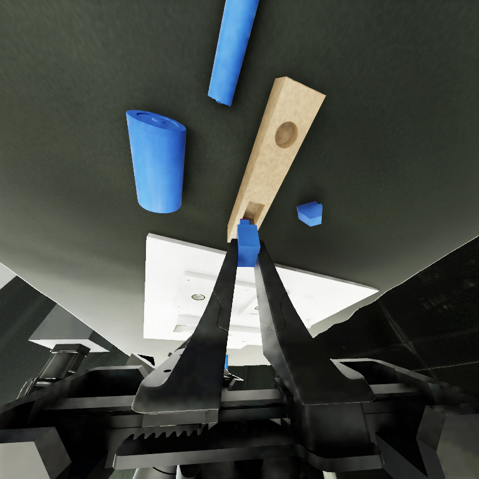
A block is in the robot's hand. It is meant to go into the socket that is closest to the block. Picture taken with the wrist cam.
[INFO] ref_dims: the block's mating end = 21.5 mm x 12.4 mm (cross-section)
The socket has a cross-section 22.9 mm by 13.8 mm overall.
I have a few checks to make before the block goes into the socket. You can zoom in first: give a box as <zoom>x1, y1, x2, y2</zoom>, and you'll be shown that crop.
<zoom>170, 180, 280, 290</zoom>
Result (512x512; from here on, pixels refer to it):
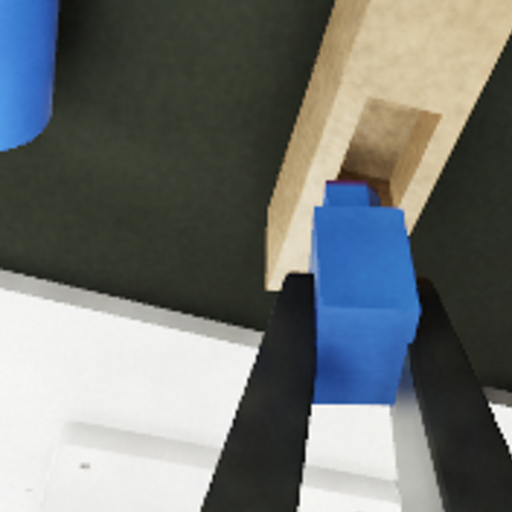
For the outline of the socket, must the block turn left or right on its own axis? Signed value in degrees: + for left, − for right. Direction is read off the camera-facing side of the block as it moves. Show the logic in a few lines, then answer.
Across its leading end, its midline runs from (319, 221) to (373, 222)
Matched to the socket, that would run from (321, 217) to (371, 227)
So it's rolled about 13° left
Answer: -13
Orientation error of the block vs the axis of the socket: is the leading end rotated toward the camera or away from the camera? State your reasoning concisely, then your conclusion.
If it were straight, the block would be seen about 40° from end-on
It's seen about 43° from end-on
Its back end leans 43 - 40 = 3° away from the camera, so its leading end points toward the camera
Answer: toward
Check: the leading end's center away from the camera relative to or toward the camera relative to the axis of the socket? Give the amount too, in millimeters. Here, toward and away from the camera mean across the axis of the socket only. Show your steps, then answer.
Leading end at (346, 222), socket at (382, 159)
Gap along the axis ≈ 22.0 mm
Pushed straight in, it lands at (338, 143)
Its miss has a component of 22.5 px toward the camera
Scale that way ≈ 4.65 px/mm
Offset = 22.5 / 4.65 = 4.8 mm
Answer: 4.8 mm toward
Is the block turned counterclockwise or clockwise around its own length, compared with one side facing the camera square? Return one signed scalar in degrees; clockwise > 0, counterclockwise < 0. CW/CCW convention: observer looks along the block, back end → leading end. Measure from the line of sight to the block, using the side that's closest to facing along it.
9
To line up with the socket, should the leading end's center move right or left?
right
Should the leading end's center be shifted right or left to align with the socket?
right
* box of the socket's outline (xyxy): [327, 95, 442, 214]
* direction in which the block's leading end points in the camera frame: [-0.04, -0.73, 0.68]
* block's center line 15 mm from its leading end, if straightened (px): (353, 289)
